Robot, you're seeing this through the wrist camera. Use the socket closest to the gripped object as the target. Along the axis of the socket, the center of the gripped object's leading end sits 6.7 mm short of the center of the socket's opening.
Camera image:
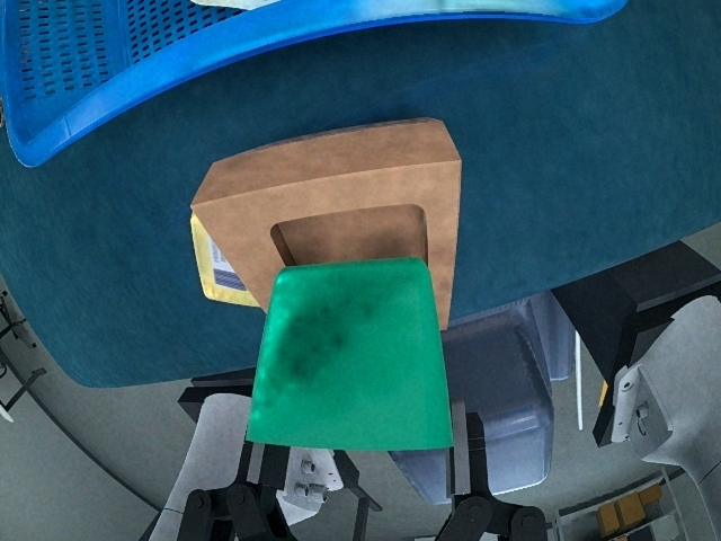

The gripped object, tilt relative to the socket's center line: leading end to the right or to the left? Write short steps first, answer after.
Leading end at (363, 298)
50 mm back along its center line: (361, 409)
If it were straight, that would be at (365, 406)
The difference has a component of 3.9 px to the left
At about 2.54 px/mm, that's 3.9 / 2.54 = 1.5 mm
Its rear end leans asin(1.5 / 50) = 2° that way, so its leading end points to the right
Answer: Right
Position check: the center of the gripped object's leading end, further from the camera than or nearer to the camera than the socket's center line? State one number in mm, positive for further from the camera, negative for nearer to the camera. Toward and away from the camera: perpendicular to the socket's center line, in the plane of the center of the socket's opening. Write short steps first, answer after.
Leading end at (363, 298), socket at (359, 275)
Gap along the axis ≈ 6.7 mm
Pushed straight in, it lands at (362, 286)
Its miss has a component of 10.9 px further from the camera
Scale that way ≈ 1.29 px/mm
Offset = 10.9 / 1.29 = 8.4 mm
Answer: 8.4
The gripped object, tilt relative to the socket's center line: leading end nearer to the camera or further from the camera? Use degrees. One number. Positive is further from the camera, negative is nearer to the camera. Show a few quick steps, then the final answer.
Leading end at (363, 298)
50 mm back along its center line: (361, 409)
If it were straight, that would be at (365, 406)
The difference has a component of 4.6 px further from the camera
At about 0.59 px/mm, that's 4.6 / 0.59 = 7.8 mm
Its rear end leans asin(7.8 / 50) = 9° that way, so its leading end points nearer to the camera
Answer: -9
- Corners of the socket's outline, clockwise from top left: (262, 224), (427, 200), (428, 311), (316, 322)
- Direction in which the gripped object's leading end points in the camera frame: [0.01, -0.87, 0.49]
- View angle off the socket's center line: 53°
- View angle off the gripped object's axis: 66°
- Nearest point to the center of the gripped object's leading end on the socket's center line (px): (359, 287)
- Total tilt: 9°
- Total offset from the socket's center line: 8.5 mm
